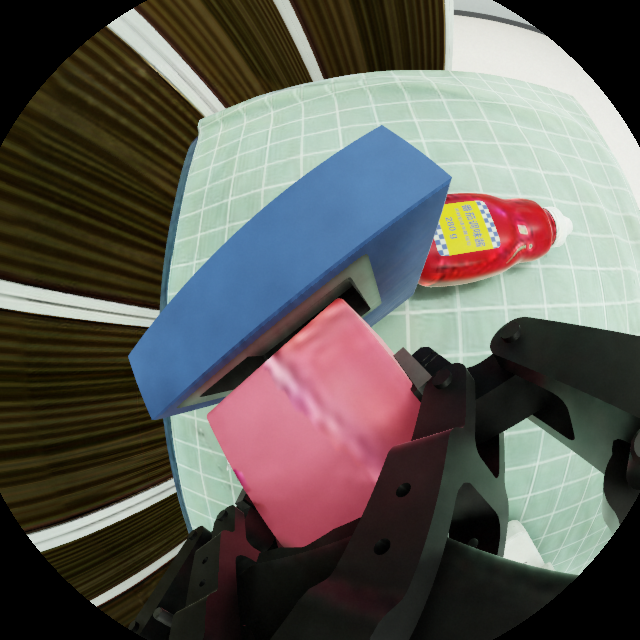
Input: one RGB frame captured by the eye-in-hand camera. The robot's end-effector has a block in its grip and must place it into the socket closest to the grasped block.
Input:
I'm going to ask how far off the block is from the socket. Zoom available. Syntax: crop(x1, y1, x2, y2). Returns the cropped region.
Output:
crop(120, 230, 440, 550)
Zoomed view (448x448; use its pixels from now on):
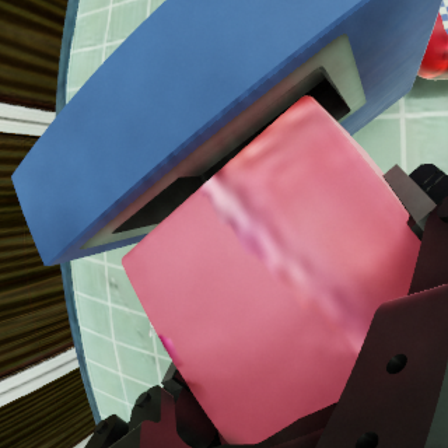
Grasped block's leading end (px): (258, 196)
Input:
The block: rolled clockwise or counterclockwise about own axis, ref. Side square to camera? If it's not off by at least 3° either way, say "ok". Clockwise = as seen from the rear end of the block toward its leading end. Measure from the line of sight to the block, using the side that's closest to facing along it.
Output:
Counterclockwise
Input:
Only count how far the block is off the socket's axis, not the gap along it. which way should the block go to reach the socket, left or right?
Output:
right
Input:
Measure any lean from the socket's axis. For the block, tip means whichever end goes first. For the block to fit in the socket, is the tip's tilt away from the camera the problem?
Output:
Yes
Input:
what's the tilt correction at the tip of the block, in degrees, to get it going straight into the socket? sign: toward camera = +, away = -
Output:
+11°
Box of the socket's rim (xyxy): [108, 64, 351, 234]
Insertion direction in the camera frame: [-0.56, -0.79, 0.25]
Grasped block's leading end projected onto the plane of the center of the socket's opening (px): (242, 171)
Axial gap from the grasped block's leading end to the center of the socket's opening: 9.9 mm
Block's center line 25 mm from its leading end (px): (301, 258)
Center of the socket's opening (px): (252, 162)
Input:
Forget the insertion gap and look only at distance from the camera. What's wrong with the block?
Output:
Too far from the camera.
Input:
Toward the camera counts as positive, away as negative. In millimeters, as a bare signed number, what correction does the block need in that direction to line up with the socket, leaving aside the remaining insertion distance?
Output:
3.7
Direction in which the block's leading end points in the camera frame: [-0.55, -0.72, 0.42]
